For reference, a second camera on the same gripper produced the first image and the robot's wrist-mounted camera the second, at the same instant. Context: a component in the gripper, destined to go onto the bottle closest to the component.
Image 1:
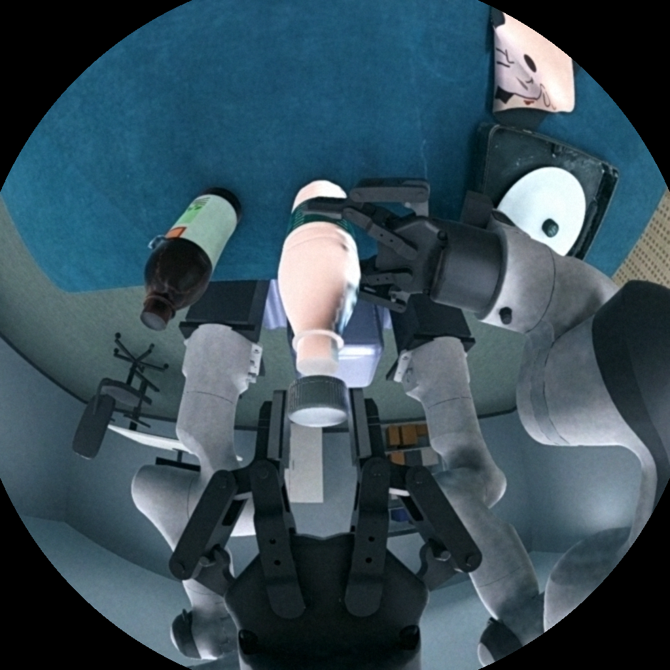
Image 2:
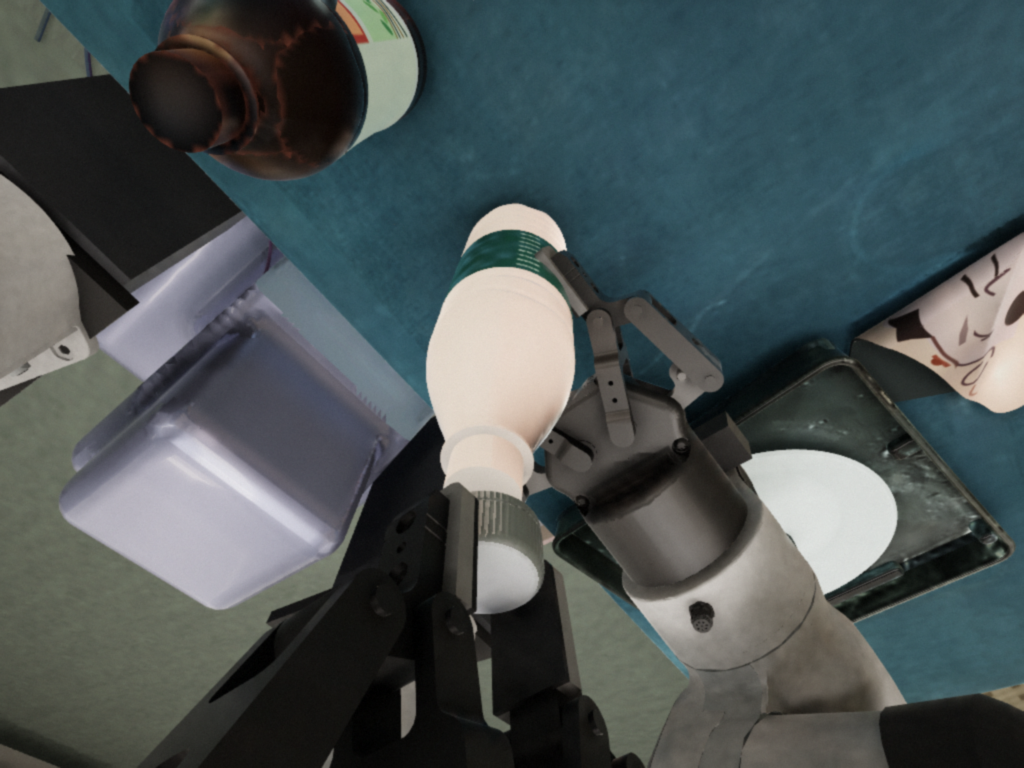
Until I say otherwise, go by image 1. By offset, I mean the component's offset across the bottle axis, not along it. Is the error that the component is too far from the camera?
No
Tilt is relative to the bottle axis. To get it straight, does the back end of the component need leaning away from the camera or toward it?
Away from the camera
